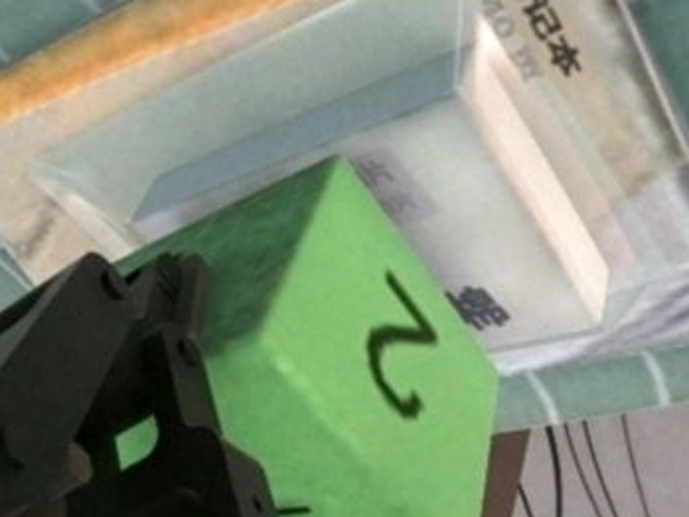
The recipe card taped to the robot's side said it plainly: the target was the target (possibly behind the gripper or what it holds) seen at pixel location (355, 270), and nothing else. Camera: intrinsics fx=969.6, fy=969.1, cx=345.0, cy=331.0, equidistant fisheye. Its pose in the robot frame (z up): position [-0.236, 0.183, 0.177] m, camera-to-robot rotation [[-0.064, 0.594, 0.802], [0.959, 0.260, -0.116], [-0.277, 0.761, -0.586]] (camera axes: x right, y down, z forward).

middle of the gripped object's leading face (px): [298, 317]
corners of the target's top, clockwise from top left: [104, 220], [462, 72], [630, 329], [286, 398]
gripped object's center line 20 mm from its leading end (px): [277, 370]
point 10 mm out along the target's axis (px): [343, 300]
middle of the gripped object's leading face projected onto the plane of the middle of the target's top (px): [316, 272]
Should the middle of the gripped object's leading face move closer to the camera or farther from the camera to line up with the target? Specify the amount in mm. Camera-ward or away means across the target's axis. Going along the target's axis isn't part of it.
6 mm closer
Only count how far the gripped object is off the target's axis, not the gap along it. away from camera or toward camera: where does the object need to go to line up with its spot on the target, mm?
toward camera, 6 mm
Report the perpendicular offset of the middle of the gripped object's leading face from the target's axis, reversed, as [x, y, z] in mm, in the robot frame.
[-4.4, 9.7, 0.0]
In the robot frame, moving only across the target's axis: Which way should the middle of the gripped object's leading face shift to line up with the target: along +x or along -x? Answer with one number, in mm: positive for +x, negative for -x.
-4
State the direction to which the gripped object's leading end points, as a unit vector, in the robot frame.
[0.24, -0.06, -0.97]
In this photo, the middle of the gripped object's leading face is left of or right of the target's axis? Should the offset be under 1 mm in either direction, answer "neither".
left
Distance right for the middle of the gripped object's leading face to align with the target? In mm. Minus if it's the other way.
9
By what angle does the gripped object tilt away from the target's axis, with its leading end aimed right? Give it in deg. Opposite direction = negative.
-0.8
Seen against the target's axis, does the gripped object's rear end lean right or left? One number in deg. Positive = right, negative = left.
0.8
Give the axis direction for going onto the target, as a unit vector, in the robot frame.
[0.00, 0.00, -1.00]
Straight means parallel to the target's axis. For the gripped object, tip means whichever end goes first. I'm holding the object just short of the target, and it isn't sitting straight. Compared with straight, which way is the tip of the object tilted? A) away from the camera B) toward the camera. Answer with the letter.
A
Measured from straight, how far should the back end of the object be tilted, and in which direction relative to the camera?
14.4°, away from the camera
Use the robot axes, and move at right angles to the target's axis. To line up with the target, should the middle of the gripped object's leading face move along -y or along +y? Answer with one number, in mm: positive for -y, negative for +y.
-10
